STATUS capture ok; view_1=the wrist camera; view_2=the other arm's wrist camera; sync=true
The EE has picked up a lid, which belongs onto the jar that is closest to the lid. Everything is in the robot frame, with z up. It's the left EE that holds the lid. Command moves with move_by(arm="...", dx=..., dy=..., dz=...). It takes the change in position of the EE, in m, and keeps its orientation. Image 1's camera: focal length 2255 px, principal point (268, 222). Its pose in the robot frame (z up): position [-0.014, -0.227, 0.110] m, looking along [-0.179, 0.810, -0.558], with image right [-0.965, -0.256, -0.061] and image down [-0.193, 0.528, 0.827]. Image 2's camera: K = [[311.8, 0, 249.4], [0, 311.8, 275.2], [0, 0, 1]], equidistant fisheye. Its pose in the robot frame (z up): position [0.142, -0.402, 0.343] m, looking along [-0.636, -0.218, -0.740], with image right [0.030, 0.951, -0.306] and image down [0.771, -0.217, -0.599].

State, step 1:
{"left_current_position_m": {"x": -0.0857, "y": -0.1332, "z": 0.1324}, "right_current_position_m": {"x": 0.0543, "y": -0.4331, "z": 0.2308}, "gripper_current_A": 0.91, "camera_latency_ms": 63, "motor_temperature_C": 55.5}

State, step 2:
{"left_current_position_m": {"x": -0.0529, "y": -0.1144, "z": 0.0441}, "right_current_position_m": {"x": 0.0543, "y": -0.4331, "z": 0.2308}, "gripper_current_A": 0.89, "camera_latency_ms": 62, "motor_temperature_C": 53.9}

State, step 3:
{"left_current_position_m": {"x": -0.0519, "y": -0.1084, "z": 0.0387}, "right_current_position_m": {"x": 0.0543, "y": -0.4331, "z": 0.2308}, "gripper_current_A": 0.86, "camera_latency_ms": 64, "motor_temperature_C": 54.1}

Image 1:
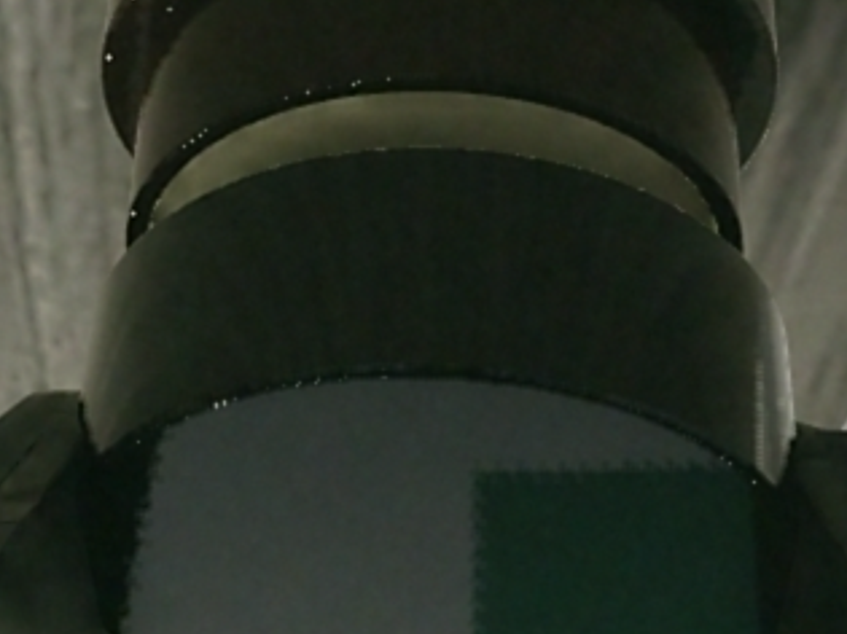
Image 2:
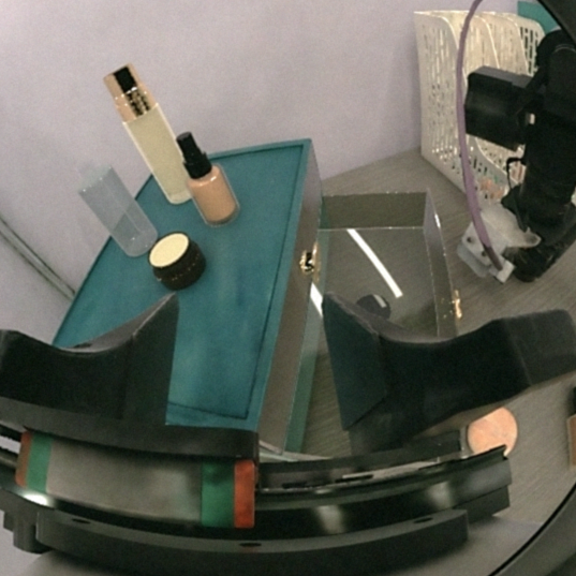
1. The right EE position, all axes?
{"x": 0.0543, "y": -0.4331, "z": 0.2308}
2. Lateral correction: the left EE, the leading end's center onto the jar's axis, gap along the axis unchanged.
move_by(arm="left", dx=0.0016, dy=-0.0038, dz=0.0000)
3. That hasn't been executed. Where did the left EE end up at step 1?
{"x": -0.0857, "y": -0.1332, "z": 0.1324}
